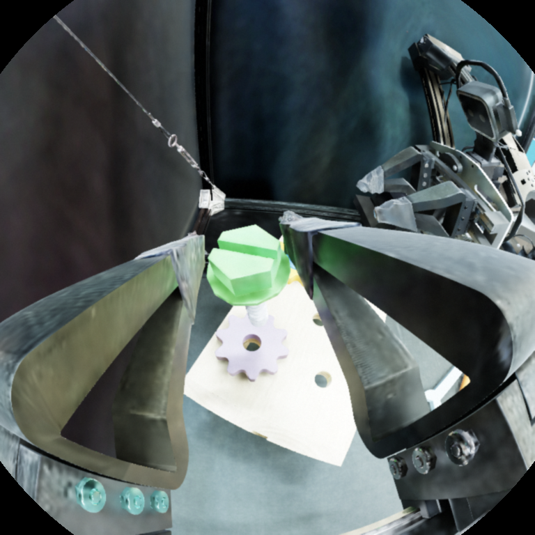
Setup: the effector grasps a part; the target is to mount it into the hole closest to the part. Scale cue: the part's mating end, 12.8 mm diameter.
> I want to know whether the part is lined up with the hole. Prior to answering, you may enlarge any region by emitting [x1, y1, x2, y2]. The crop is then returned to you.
[190, 260, 300, 370]
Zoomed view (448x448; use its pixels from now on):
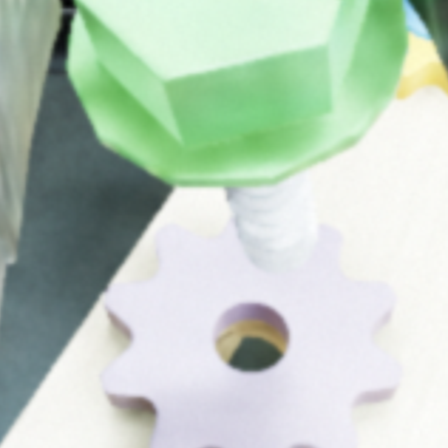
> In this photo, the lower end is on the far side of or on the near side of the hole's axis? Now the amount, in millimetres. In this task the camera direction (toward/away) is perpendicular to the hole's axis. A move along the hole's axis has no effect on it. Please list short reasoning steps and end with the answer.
Lower end at (279, 239), hole at (251, 336)
Gap along the axis ≈ 35.3 mm
Pushed straight in, it lands at (273, 329)
Its miss has a component of 7.6 px to the far side
Scale that way ≈ 5.25 px/mm
Offset = 7.6 / 5.25 = 1.4 mm
Answer: 1.4 mm to the far side
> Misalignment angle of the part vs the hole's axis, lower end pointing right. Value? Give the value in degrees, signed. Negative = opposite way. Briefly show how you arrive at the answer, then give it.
Lower end at (279, 239)
50 mm back along its center line: (233, 26)
If it were straight, that would be at (296, 5)
The difference has a component of 62.2 px left
At about 10.27 px/mm, that's 62.2 / 10.27 = 6.1 mm
Its top leans asin(6.1 / 50) = 7° that way, so its lower end points right
Answer: 7
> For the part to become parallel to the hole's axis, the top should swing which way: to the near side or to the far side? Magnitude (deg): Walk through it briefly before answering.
Lower end at (279, 239)
50 mm back along its center line: (233, 26)
If it were straight, that would be at (296, 5)
The difference has a component of 21.2 px to the near side
At about 7.77 px/mm, that's 21.2 / 7.77 = 2.7 mm
Its top leans asin(2.7 / 50) = 3° that way, so its lower end points to the far side
Answer: 3° to the far side
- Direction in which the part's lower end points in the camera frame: [0.06, 0.60, 0.80]
